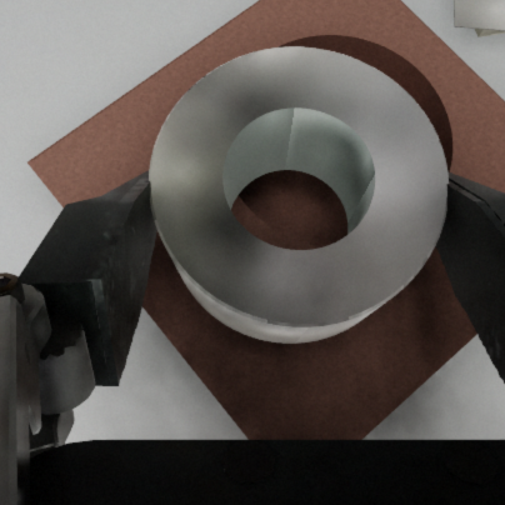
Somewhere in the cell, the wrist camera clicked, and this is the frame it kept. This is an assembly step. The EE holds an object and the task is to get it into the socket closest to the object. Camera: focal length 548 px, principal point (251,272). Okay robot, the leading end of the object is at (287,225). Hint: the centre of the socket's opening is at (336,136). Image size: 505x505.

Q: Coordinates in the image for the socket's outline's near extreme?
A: (301,242)
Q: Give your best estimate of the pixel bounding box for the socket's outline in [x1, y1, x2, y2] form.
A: [219, 35, 452, 248]
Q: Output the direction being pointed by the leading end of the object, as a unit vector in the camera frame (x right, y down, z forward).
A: [0.00, 0.23, 0.97]
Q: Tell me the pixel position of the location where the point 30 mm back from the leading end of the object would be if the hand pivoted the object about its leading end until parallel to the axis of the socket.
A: (300,180)
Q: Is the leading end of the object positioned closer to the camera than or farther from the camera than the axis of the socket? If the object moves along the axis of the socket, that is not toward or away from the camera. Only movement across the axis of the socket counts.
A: closer
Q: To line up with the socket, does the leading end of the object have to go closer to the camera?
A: no
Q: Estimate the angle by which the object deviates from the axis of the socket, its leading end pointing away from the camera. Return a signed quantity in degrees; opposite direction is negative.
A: 1
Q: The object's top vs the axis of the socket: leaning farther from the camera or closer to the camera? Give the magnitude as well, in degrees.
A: closer, 1°
